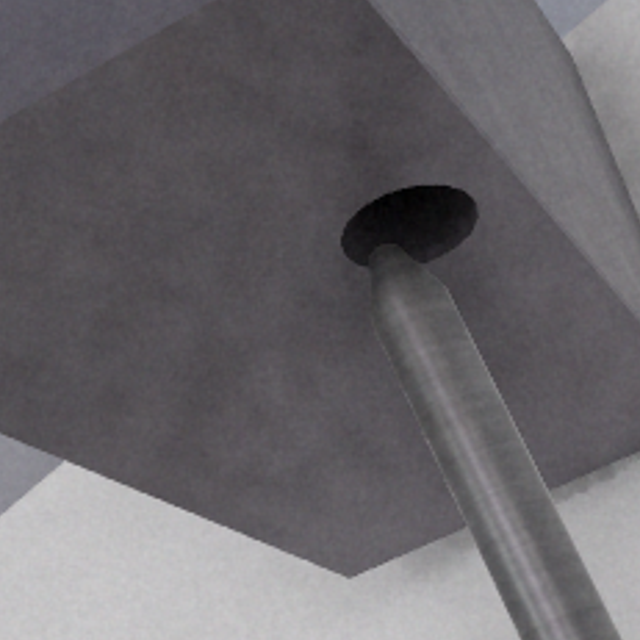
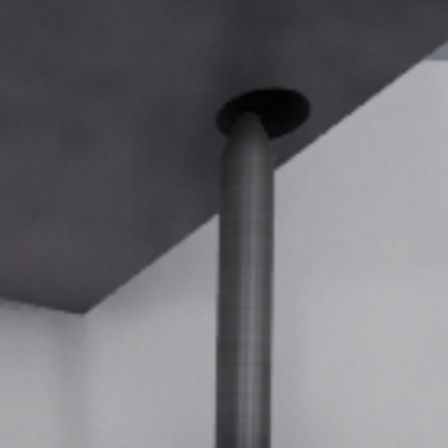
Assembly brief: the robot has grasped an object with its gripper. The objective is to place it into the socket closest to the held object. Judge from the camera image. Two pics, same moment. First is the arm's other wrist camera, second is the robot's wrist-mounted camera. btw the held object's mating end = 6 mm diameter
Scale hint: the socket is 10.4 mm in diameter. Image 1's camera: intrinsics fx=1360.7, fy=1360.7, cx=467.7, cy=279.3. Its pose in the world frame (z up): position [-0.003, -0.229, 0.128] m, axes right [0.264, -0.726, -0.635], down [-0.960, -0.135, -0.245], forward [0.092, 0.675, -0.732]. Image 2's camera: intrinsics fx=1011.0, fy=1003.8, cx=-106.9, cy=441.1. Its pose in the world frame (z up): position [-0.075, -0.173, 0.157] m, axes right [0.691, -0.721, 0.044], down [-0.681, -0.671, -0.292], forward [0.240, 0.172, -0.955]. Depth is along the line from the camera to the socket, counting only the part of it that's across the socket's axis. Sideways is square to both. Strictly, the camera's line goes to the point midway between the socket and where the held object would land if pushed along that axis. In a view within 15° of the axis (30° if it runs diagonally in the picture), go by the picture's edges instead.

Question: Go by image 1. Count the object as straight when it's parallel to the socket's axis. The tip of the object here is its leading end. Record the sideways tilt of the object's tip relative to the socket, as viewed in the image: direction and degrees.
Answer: Left, 9°

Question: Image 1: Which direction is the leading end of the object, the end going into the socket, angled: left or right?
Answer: left

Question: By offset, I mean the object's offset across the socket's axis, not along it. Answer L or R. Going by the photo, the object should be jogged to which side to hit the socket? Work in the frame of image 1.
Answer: R

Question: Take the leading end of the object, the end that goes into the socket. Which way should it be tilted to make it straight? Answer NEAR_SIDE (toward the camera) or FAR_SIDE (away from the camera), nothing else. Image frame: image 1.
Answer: FAR_SIDE

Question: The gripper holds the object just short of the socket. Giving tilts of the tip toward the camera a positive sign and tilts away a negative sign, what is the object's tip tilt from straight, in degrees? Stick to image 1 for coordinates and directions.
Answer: +10°
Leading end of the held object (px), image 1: (381, 248)
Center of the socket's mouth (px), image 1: (410, 228)
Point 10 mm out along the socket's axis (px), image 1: (445, 344)
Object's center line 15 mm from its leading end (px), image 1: (469, 428)
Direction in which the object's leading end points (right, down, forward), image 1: [-0.42, -0.84, 0.34]
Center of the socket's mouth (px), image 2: (262, 116)
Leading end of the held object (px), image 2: (247, 114)
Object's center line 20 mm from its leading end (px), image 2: (245, 285)
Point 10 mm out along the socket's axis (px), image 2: (266, 191)
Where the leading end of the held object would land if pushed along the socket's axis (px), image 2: (247, 108)
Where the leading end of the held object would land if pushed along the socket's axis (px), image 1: (379, 240)
